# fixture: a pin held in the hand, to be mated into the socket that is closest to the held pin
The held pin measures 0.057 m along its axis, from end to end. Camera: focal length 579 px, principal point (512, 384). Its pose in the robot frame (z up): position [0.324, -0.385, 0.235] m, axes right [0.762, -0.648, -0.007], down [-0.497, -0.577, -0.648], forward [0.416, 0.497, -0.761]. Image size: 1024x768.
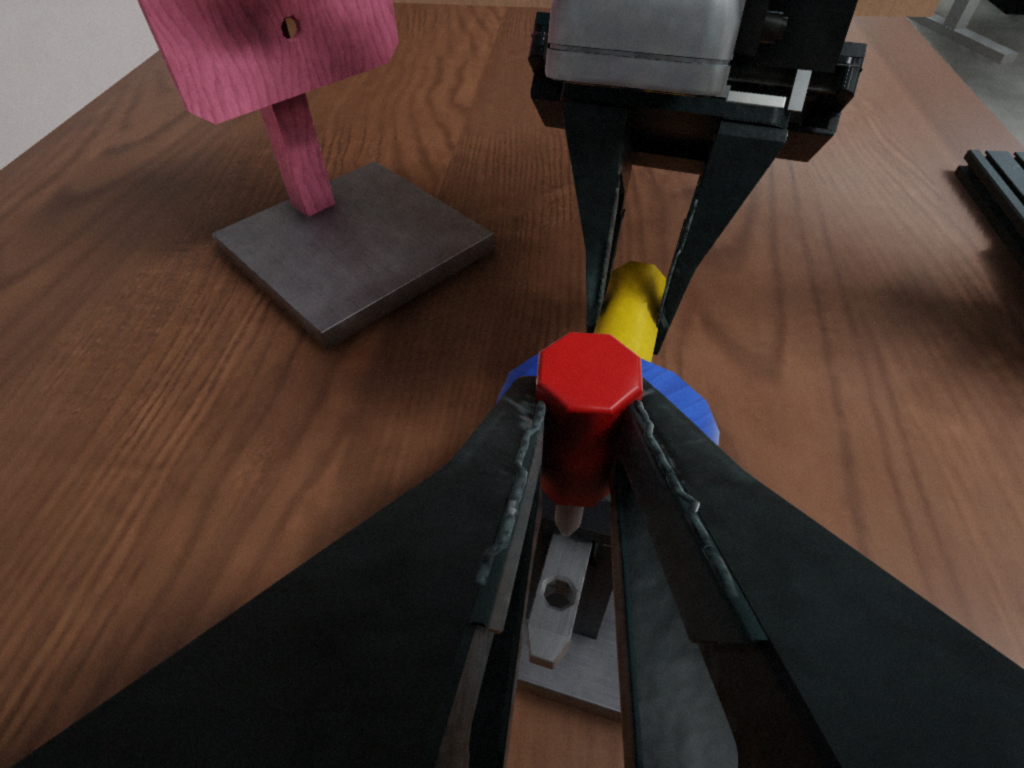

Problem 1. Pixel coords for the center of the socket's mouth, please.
(558, 592)

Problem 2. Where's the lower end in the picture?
(566, 531)

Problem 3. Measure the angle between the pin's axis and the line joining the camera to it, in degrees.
24°

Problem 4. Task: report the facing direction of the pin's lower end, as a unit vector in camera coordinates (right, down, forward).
[0.01, 0.61, 0.79]

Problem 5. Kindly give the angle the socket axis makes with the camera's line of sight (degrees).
21°

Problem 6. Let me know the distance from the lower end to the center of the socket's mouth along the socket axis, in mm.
28 mm

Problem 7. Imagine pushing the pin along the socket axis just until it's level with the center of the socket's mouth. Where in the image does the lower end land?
(559, 581)

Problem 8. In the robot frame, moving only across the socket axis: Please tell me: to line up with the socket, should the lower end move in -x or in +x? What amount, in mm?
-x, 2 mm

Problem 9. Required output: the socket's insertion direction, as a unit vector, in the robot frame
[0.00, 0.00, -1.00]

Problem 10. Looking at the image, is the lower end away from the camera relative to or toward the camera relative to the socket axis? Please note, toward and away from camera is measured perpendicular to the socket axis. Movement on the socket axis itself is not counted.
Away

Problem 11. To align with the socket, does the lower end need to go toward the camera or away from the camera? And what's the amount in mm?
Toward, 3 mm

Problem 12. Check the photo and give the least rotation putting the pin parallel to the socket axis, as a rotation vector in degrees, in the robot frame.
[-2, 2, 0]

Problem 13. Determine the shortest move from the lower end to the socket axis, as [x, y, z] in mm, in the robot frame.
[-2.0, -1.9, 0.0]

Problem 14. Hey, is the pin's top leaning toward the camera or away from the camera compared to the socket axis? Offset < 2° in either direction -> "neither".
Toward

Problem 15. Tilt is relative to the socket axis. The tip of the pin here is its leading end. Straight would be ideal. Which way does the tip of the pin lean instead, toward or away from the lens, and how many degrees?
Away from the lens, 3°
